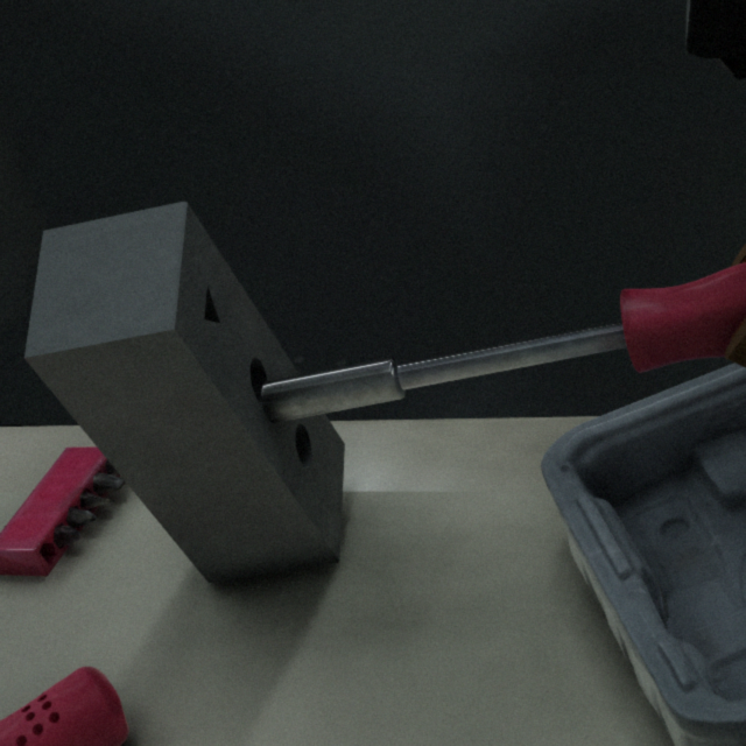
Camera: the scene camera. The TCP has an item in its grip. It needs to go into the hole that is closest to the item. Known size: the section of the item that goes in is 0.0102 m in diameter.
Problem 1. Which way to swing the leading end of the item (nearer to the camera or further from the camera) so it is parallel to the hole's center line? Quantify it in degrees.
1 degree further

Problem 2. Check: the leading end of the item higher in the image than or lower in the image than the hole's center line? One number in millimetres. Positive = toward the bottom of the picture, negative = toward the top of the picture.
5.6

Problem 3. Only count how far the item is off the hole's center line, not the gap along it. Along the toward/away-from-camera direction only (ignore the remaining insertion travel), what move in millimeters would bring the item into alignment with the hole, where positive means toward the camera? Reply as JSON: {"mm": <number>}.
{"mm": 3.1}

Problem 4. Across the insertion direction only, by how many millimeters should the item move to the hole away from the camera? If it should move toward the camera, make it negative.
-3.1 mm

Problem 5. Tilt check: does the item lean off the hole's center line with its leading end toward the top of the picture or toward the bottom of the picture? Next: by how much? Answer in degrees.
1 degree down
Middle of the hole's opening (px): (259, 380)
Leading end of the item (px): (268, 402)
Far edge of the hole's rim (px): (267, 379)
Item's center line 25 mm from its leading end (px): (366, 384)
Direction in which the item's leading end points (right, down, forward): [-0.94, 0.18, 0.28]

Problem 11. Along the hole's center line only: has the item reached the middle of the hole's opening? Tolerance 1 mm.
Yes
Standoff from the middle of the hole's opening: 0.2 mm
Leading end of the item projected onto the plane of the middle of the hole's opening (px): (267, 402)
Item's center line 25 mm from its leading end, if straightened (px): (366, 385)
